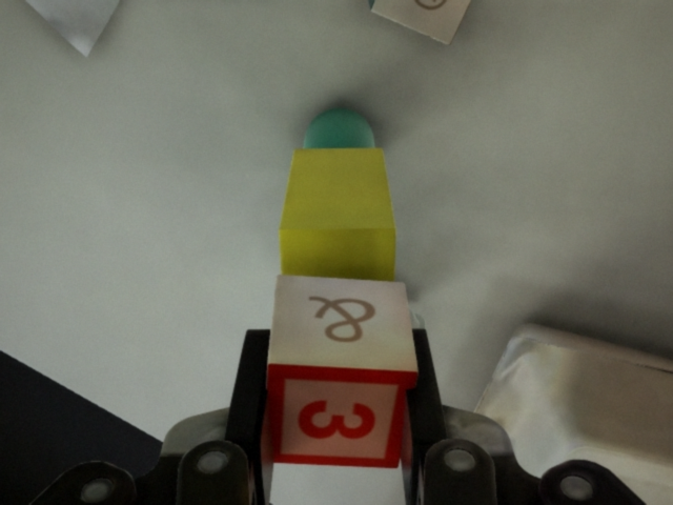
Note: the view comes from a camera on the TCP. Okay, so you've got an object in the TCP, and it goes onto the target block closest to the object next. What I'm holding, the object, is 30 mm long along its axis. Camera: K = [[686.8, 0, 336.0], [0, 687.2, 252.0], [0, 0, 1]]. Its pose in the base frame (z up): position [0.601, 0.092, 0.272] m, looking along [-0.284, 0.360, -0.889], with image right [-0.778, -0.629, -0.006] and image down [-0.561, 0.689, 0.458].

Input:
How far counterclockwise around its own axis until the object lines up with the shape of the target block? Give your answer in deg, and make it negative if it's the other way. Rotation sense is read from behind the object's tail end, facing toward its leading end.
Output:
6
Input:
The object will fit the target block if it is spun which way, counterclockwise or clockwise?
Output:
counterclockwise
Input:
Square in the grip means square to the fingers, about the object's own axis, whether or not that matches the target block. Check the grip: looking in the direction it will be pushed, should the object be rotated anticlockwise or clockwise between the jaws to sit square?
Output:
It should be rotated anticlockwise between the jaws.
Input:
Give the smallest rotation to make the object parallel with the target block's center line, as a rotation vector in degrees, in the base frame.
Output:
[5, 5, 0]
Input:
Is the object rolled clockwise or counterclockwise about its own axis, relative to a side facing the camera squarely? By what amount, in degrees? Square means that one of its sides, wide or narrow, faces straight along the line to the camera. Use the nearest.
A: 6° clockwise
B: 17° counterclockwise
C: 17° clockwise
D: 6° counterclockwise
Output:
A
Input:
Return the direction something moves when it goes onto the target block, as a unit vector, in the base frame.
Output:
[0.00, 0.00, -1.00]
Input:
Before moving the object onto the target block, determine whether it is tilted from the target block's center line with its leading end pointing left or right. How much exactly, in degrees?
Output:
left, 1°
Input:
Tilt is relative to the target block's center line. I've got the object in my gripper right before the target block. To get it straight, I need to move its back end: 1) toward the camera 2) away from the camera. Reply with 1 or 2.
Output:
1
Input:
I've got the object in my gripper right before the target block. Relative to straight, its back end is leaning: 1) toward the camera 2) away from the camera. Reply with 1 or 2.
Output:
2
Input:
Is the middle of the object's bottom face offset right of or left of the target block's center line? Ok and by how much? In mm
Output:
left, 0.5 mm
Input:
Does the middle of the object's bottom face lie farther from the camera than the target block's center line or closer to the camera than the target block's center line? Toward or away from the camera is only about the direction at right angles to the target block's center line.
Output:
farther
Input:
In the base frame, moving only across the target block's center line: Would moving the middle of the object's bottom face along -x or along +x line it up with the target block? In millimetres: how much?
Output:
+x, 4.4 mm
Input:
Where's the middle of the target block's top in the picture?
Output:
(338, 280)
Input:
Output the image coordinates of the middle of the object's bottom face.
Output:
(335, 326)
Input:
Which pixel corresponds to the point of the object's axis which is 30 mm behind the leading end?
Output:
(337, 420)
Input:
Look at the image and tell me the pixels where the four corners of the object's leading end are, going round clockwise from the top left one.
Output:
(276, 273), (405, 281), (388, 373), (272, 367)
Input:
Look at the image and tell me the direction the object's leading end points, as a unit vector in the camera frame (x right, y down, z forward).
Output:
[-0.01, -0.57, 0.82]
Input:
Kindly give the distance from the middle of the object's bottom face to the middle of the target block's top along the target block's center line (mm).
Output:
9.2 mm
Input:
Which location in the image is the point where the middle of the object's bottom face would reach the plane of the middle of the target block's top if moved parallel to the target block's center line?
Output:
(335, 306)
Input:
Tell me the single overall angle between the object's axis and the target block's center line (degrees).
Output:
7°
